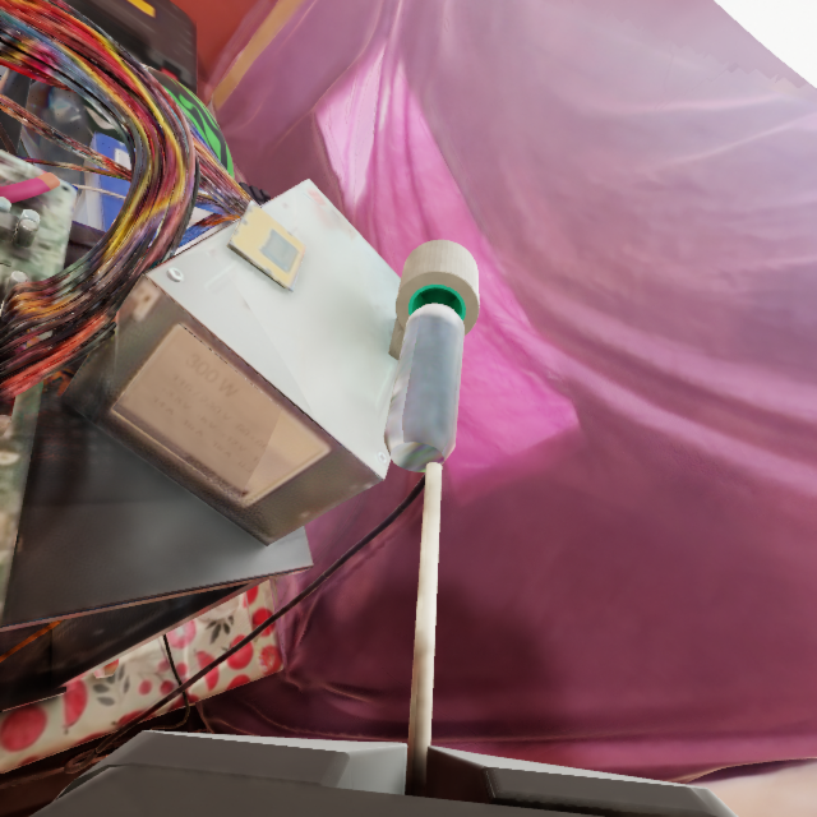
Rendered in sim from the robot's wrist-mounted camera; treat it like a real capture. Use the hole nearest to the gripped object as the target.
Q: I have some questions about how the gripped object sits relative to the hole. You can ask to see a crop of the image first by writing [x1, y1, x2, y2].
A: [180, 130, 580, 530]
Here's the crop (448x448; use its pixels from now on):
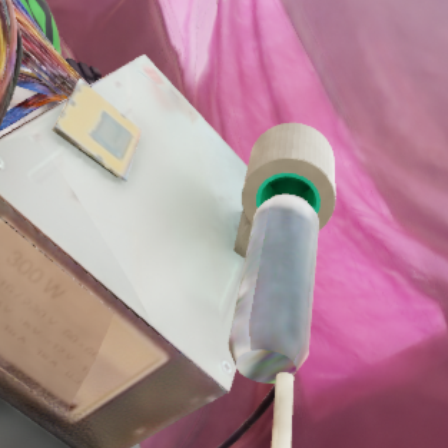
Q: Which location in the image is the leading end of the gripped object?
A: (287, 213)
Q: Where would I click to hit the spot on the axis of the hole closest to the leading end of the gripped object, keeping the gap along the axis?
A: (283, 250)
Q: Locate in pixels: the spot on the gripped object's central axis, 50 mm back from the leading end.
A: (275, 329)
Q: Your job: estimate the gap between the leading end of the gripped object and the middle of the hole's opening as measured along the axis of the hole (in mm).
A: 34.0 mm
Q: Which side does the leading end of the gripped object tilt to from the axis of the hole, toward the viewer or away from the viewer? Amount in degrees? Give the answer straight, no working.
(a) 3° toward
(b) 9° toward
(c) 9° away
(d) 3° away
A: b
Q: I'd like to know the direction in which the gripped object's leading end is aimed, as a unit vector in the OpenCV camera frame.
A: [0.11, -0.77, 0.63]
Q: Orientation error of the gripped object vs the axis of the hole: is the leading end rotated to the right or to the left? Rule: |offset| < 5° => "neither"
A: neither
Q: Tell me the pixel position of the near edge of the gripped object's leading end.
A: (289, 191)
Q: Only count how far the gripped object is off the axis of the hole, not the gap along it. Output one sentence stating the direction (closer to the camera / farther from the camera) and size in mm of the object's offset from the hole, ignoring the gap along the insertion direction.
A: The object is 15.3 mm closer to the camera.
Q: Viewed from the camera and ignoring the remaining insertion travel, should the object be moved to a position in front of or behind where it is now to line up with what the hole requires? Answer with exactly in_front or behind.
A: behind
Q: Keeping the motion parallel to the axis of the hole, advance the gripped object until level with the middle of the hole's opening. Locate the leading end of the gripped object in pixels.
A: (291, 167)
